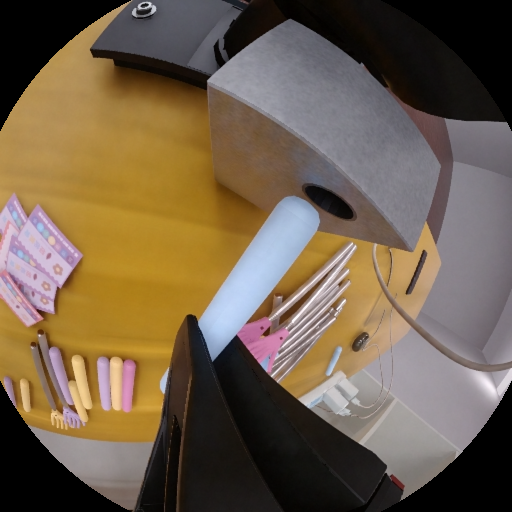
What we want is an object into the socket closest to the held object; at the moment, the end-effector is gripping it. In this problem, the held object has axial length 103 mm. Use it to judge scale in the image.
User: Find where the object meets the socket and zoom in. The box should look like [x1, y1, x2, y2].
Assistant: [130, 110, 430, 410]
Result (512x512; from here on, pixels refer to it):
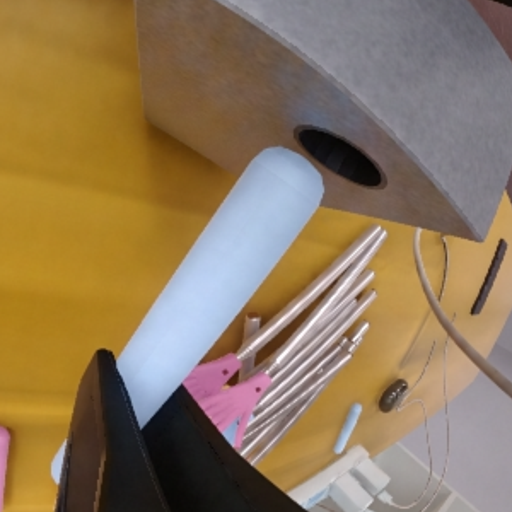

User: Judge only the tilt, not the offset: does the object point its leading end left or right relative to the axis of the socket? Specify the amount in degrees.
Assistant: 5° right

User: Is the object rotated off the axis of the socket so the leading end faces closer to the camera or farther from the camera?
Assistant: closer

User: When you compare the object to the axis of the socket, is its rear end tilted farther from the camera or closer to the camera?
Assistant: farther

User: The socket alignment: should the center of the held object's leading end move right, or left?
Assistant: right

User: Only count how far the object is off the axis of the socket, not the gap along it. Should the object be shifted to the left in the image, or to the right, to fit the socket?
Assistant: It should be shifted to the right.
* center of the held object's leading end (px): (303, 158)
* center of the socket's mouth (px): (339, 159)
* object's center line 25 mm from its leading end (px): (218, 276)
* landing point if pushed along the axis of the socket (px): (313, 140)
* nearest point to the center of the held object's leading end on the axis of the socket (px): (329, 176)
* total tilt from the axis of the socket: 10°
